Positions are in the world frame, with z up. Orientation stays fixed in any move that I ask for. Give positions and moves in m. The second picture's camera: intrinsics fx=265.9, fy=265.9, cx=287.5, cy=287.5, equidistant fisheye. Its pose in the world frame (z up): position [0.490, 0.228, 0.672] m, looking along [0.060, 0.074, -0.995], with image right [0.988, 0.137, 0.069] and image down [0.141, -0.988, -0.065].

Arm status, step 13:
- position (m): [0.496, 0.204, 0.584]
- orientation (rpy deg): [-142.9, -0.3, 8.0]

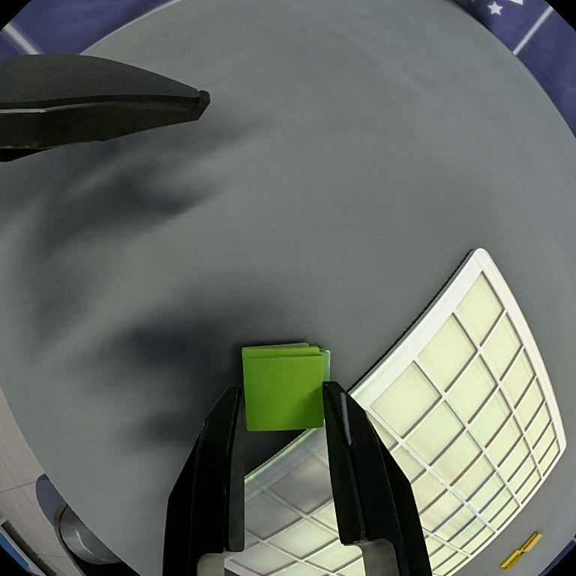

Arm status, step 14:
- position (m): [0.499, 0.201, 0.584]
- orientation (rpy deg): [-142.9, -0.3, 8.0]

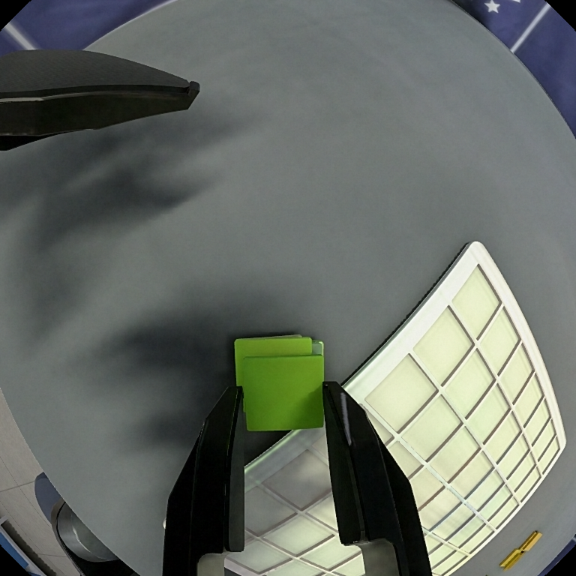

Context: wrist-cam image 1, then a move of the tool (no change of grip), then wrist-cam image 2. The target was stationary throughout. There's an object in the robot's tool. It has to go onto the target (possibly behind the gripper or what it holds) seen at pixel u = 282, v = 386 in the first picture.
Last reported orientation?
[-142.9, -0.3, 8.0]
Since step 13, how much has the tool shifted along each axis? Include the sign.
[0.003, -0.003, 0.000]
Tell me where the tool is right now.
[0.499, 0.201, 0.584]
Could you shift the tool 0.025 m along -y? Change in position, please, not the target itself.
[0.000, -0.025, 0.000]
